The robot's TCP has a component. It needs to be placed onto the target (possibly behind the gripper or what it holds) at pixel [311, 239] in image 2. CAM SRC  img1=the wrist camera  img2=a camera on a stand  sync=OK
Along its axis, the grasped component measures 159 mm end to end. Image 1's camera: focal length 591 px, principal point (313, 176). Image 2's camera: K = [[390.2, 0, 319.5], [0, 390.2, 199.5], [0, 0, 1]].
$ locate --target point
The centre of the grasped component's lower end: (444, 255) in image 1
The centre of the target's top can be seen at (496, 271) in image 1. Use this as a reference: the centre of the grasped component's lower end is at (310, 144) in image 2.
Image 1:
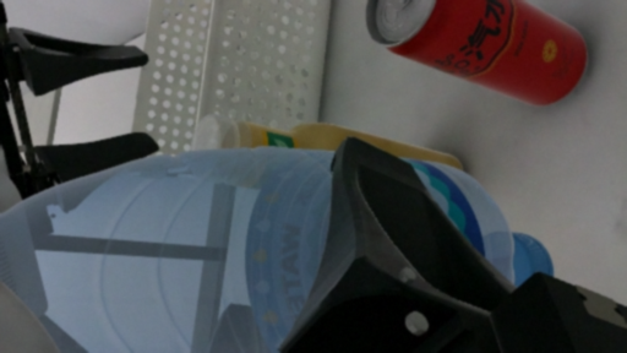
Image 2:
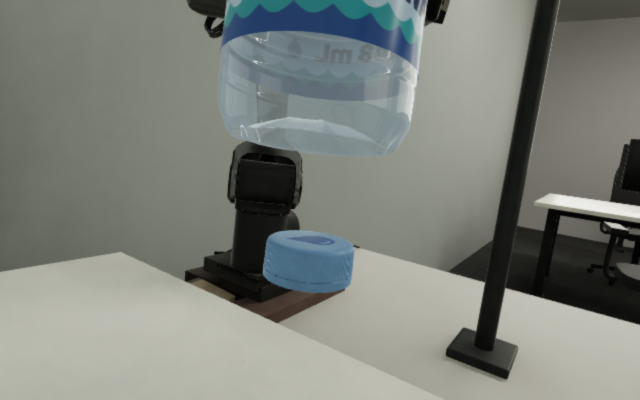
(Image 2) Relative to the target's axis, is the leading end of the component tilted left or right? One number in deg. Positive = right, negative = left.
0
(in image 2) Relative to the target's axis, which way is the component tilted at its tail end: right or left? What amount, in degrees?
0°
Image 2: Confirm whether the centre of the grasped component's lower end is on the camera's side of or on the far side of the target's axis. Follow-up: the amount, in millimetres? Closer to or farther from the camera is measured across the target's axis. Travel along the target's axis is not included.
camera's side, 1.8 mm
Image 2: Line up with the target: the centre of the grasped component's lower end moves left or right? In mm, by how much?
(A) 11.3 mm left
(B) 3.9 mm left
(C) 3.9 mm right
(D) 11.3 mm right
C
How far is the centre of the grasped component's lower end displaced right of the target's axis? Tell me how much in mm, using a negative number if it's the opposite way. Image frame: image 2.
-3.9
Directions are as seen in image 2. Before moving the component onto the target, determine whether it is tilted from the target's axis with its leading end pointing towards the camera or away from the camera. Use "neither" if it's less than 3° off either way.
towards
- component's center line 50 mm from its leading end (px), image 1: (337, 263)
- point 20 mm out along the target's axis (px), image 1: (462, 267)
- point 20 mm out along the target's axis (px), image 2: (317, 183)
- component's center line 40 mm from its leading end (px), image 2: (325, 26)
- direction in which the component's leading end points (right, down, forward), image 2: [-0.12, 0.99, 0.01]
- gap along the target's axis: 32.8 mm
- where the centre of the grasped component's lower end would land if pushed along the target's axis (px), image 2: (300, 239)
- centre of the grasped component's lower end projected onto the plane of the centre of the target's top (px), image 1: (502, 262)
